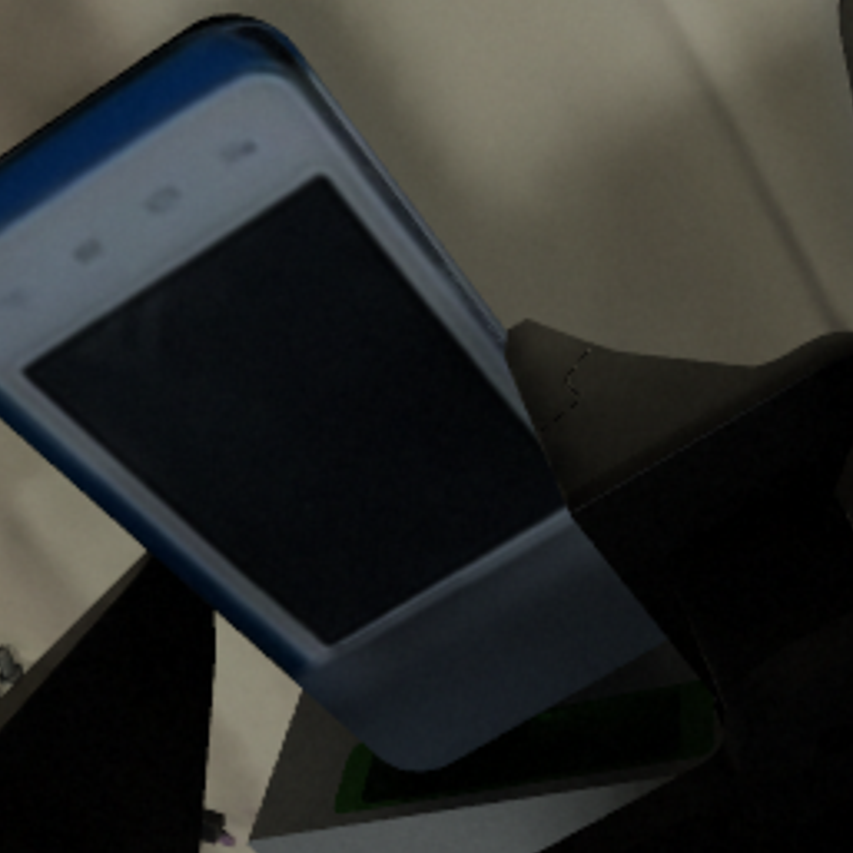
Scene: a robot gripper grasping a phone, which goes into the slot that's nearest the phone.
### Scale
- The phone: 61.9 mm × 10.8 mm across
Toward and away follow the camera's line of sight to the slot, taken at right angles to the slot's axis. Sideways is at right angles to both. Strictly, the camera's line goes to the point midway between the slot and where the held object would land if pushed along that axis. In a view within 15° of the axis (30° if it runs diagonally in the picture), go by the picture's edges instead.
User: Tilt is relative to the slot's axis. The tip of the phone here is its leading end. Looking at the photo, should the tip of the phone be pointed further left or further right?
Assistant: It should be pointed further left.
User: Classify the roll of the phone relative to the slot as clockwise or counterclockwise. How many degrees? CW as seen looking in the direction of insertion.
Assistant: Counterclockwise, 18 degrees
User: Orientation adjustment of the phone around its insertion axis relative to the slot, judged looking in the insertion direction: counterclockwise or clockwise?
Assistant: clockwise
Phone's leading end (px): (552, 684)
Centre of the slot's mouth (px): (514, 749)
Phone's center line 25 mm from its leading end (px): (477, 602)
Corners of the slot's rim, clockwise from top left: (375, 745), (679, 689), (679, 753), (359, 805)
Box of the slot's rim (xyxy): [359, 689, 679, 805]
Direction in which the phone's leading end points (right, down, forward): [0.51, 0.73, 0.45]
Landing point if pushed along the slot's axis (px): (563, 699)
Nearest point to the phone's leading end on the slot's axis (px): (502, 734)
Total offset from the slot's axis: 12.2 mm
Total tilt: 5 degrees
